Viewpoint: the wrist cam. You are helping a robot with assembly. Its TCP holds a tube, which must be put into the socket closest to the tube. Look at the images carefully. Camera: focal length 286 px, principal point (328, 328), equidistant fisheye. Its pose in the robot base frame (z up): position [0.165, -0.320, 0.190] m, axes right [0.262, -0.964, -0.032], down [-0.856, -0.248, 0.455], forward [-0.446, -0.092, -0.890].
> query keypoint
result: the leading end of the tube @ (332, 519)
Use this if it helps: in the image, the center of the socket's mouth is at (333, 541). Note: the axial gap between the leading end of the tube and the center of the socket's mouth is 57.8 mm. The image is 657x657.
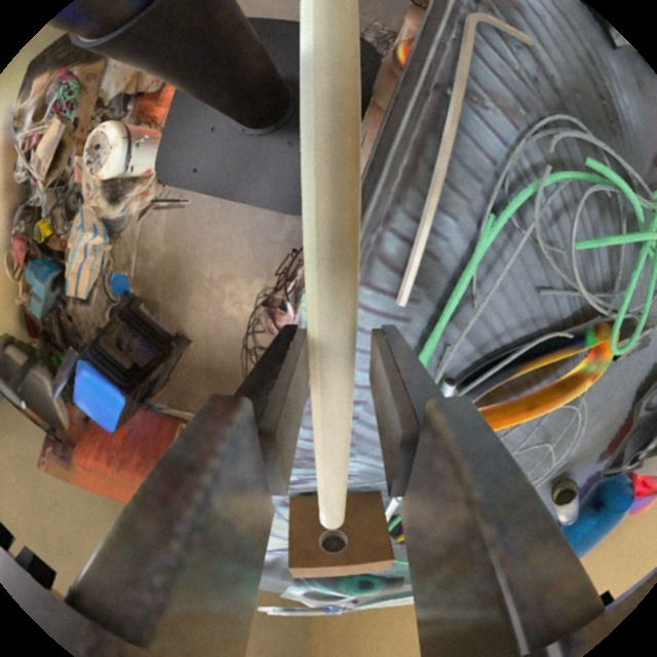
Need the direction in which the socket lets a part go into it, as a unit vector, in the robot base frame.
[-0.96, -0.29, 0.00]

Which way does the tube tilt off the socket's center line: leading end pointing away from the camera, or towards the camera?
Away

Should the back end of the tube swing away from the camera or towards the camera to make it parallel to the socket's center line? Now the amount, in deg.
2° away

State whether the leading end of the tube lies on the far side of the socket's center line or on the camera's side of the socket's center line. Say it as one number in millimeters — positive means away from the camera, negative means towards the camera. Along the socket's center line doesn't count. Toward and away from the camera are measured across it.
-6

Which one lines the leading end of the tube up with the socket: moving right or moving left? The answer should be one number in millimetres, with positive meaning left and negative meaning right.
0

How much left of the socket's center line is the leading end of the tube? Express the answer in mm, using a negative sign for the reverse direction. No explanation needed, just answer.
0

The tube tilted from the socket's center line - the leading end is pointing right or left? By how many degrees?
1° left

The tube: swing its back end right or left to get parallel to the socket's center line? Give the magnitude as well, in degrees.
1° left

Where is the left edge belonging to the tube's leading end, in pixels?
(319, 519)

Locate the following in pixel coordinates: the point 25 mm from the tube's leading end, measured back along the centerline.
(332, 502)

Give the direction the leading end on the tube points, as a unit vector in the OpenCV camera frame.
[0.01, 0.88, 0.48]

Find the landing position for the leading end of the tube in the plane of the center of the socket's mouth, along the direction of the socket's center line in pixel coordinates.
(333, 547)
